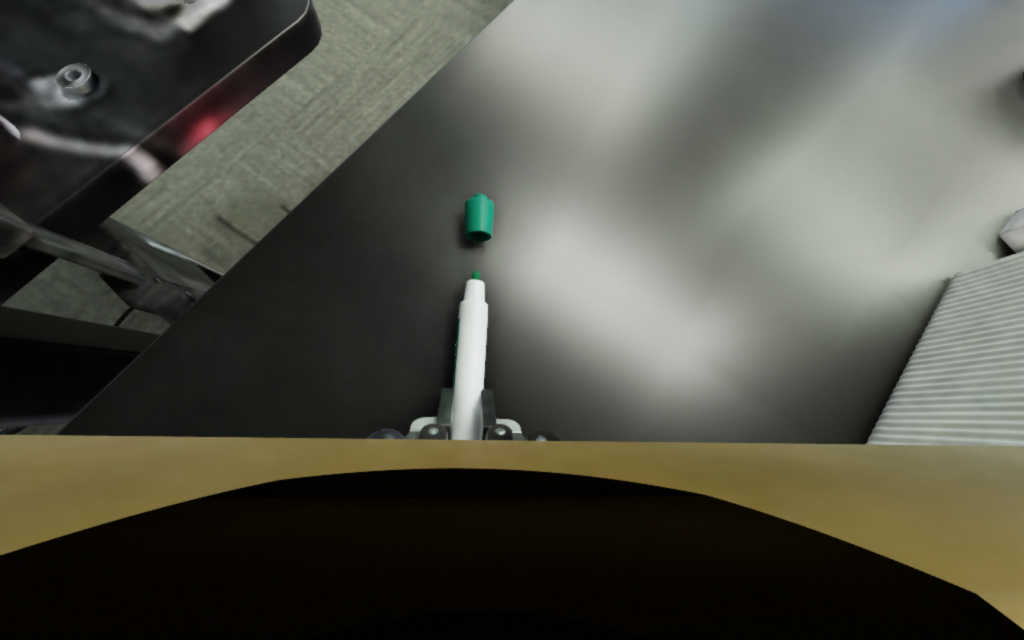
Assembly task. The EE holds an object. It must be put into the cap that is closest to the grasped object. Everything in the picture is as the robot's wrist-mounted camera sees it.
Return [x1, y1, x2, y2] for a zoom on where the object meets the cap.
[430, 220, 550, 340]
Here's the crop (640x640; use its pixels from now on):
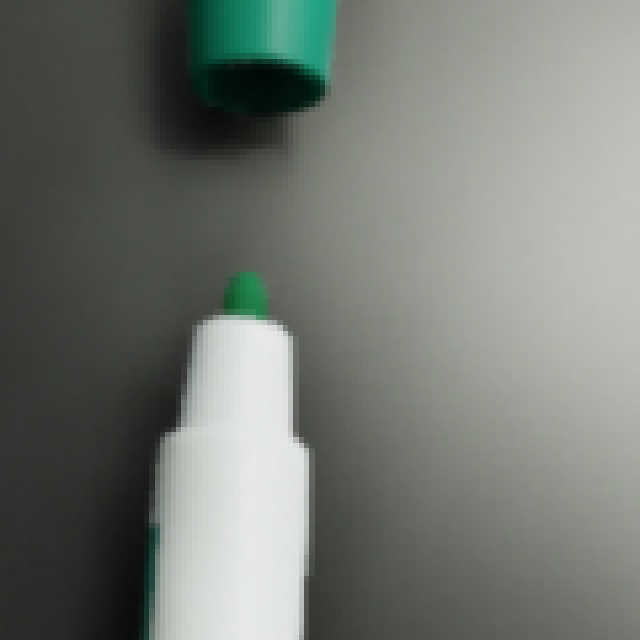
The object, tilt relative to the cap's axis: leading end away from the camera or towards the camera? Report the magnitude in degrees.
away, 1 deg
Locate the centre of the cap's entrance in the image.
[259, 88]
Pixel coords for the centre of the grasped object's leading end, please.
[247, 275]
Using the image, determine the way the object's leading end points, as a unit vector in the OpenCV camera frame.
[0.04, -0.97, 0.23]
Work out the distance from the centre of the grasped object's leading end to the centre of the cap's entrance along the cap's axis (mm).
23.9 mm
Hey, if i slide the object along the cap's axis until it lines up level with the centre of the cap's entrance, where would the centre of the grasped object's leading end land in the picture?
[257, 87]
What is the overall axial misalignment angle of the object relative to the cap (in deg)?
1 deg
